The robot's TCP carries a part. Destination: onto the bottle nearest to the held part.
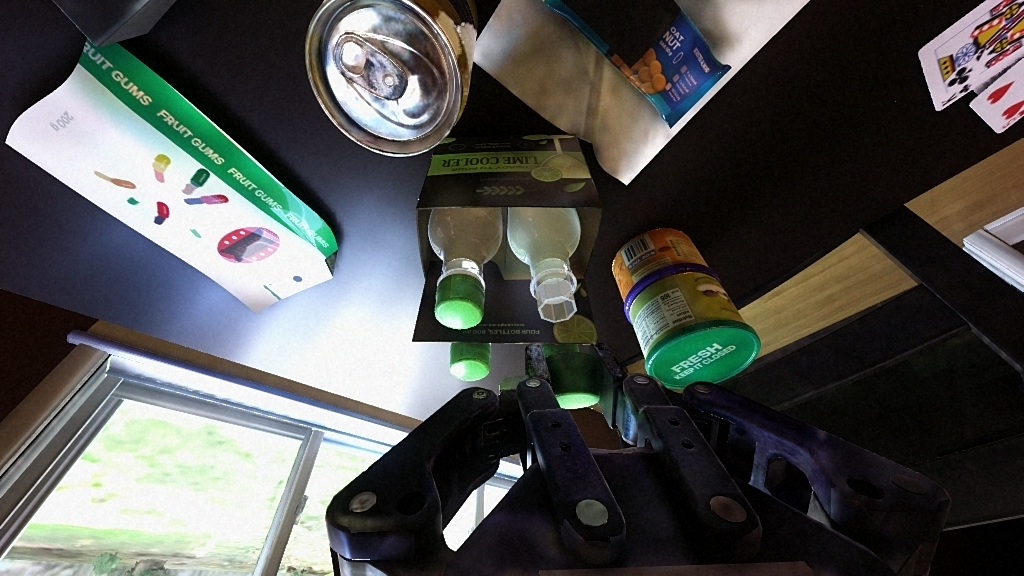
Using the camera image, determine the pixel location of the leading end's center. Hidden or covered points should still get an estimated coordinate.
(567, 363)

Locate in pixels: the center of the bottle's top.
(557, 309)

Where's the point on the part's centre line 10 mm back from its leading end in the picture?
(569, 384)

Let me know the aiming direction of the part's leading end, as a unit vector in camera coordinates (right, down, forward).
[-0.03, -0.83, 0.55]

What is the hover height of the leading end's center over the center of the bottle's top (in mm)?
34.5

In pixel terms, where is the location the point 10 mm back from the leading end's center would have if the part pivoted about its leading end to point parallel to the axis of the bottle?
(570, 382)

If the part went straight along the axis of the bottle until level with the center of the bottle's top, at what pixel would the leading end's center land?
(557, 307)

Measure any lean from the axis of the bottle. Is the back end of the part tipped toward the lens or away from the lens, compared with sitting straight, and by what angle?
Away from the lens, 12°

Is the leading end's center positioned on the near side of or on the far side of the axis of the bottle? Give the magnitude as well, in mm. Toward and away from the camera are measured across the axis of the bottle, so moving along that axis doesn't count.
2.2 mm to the near side

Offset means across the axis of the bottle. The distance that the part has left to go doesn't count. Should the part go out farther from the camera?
Yes
